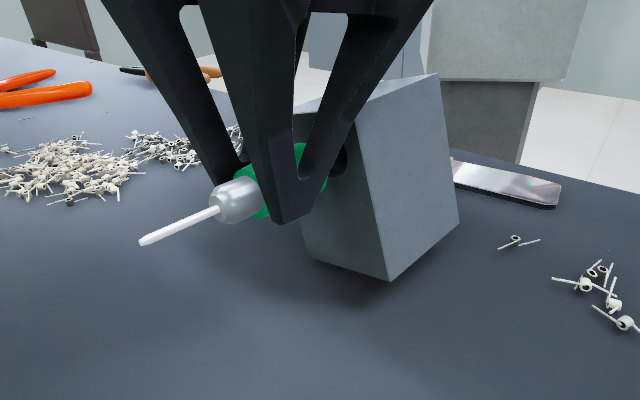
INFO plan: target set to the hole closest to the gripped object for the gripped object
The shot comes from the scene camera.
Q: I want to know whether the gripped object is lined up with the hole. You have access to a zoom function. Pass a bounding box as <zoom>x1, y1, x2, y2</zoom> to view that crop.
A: <zoom>80, 30, 400, 350</zoom>
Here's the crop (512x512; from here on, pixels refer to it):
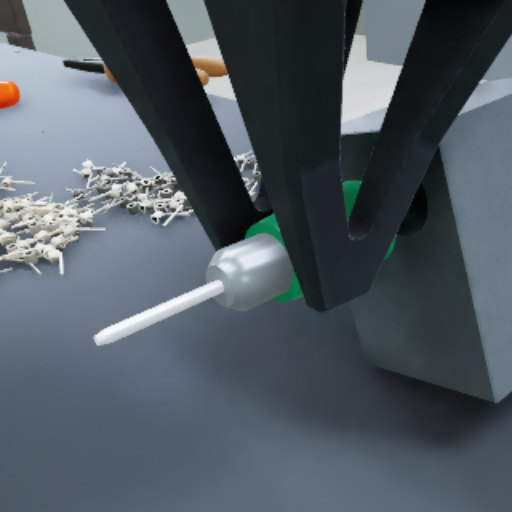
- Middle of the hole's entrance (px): (395, 195)
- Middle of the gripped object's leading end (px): (366, 221)
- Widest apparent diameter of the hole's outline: 88 px
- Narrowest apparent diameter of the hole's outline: 56 px
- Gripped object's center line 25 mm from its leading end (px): (279, 259)
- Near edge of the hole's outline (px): (421, 182)
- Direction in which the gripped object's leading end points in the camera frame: [0.64, -0.35, 0.68]
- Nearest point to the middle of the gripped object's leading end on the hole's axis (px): (364, 209)
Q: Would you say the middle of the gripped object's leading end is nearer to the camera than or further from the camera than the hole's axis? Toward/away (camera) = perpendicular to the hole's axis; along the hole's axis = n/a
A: Further
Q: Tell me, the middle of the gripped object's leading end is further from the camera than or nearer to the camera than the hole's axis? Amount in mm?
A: 1.3 mm further
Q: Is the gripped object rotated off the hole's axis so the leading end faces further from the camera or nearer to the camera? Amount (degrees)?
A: 7° further
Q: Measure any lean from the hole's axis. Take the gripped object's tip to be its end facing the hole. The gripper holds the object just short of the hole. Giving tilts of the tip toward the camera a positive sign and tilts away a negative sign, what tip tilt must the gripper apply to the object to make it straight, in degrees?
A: +7°
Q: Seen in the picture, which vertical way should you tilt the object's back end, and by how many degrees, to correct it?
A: Down, 2°
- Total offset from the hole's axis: 2.7 mm
